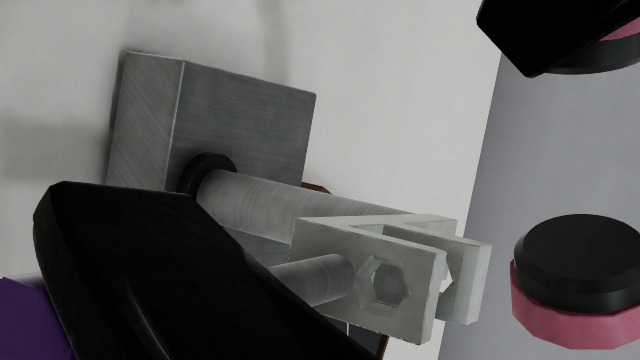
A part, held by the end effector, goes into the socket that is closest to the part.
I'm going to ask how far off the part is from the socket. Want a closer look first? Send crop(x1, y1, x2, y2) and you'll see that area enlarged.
crop(250, 170, 440, 360)
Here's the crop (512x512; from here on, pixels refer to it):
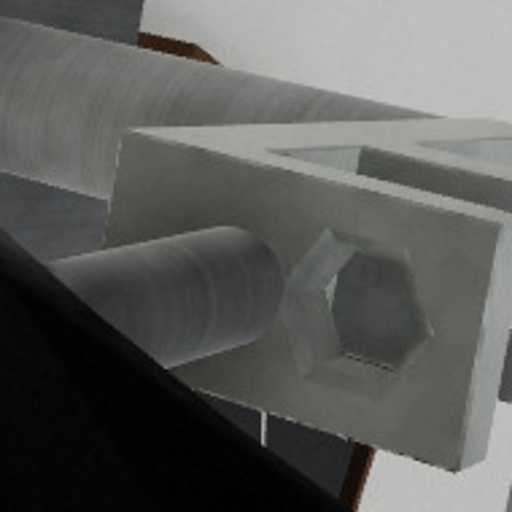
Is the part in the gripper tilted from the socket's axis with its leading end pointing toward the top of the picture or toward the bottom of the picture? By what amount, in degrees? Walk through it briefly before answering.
Leading end at (250, 280)
10 mm back along its center line: (174, 299)
If it were straight, that would be at (177, 292)
The difference has a component of 6.3 px toward the bottom of the picture
At about 15.73 px/mm, that's 6.3 / 15.73 = 0.4 mm
Its rear end leans asin(0.4 / 10) = 2° that way, so its leading end points toward the top of the picture
So: Up, 2°
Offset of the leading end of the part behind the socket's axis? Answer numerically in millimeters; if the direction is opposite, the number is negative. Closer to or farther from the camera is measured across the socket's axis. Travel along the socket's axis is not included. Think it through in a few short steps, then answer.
Leading end at (250, 280), socket at (352, 313)
Gap along the axis ≈ 10.4 mm
Pushed straight in, it lands at (318, 268)
Its miss has a component of 25.3 px away from the viewer
Scale that way ≈ 12.38 px/mm
Offset = 25.3 / 12.38 = 2.0 mm
So: 2.0
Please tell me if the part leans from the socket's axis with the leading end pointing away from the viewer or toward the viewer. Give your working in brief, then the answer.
If it were straight, the part would be seen about 29° from end-on
It's seen about 30° from end-on
Its rear end leans 30 - 29 = 1° away from the viewer, so its leading end points toward the viewer
So: Toward
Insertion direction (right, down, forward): [0.50, 0.03, 0.87]
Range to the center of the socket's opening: 14.7 cm
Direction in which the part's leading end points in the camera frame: [0.51, -0.02, 0.86]
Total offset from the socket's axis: 4.2 mm
